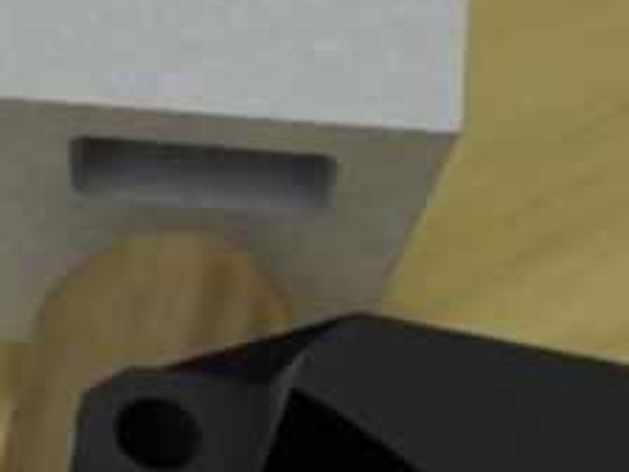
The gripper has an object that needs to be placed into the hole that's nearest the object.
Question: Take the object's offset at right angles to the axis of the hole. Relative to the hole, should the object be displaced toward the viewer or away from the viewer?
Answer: Toward the viewer

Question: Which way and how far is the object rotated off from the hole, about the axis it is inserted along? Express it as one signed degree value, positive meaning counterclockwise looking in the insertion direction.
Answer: +2°

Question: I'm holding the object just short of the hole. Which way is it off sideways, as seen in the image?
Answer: Left.

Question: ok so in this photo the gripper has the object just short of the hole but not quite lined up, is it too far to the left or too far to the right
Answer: too far to the left

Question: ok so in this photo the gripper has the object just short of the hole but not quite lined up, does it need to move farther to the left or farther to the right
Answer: farther to the right
